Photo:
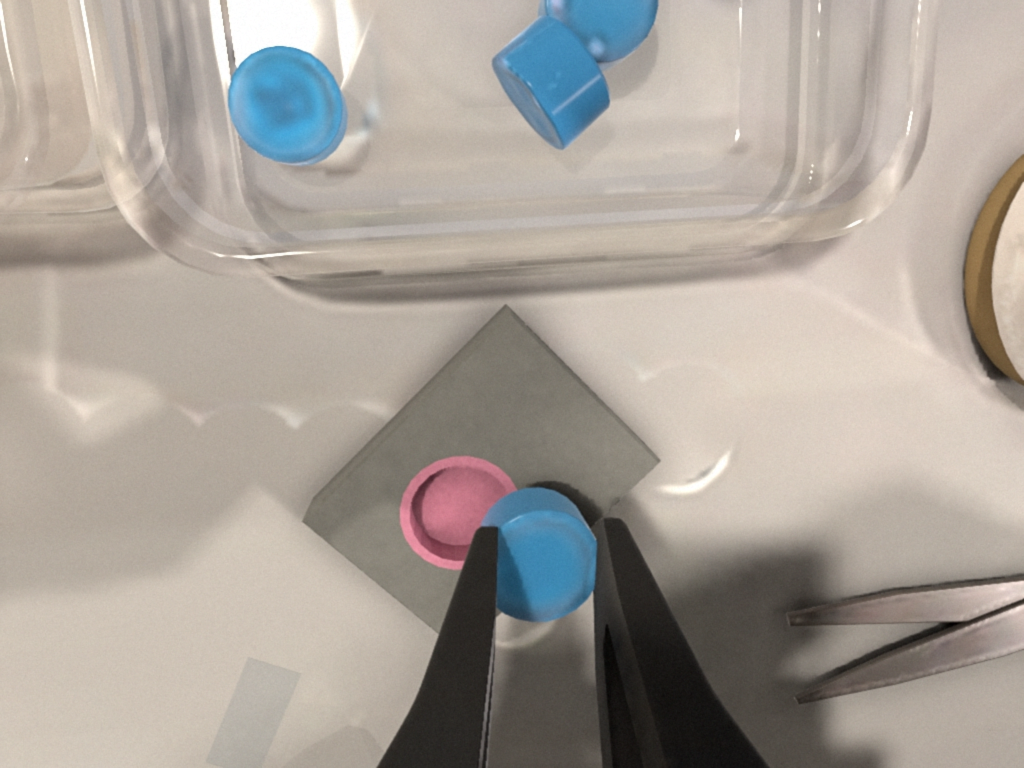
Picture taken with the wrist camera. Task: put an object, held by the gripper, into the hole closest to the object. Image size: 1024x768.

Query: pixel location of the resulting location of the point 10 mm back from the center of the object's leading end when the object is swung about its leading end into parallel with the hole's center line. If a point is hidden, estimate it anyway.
(539, 564)
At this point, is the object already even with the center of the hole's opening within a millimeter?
No
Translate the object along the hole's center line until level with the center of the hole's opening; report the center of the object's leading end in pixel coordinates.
(522, 503)
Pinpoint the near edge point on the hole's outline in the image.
(452, 466)
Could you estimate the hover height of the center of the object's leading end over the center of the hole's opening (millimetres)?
15.1 mm
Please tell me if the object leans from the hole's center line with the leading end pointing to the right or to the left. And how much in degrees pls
Left, 1 degree
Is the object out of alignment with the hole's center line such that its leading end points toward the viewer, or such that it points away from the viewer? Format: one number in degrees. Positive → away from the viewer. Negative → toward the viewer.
1
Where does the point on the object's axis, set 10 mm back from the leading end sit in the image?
(540, 564)
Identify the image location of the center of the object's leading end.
(531, 537)
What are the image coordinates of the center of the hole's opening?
(461, 514)
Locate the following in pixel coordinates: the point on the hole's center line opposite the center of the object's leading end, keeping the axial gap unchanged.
(463, 549)
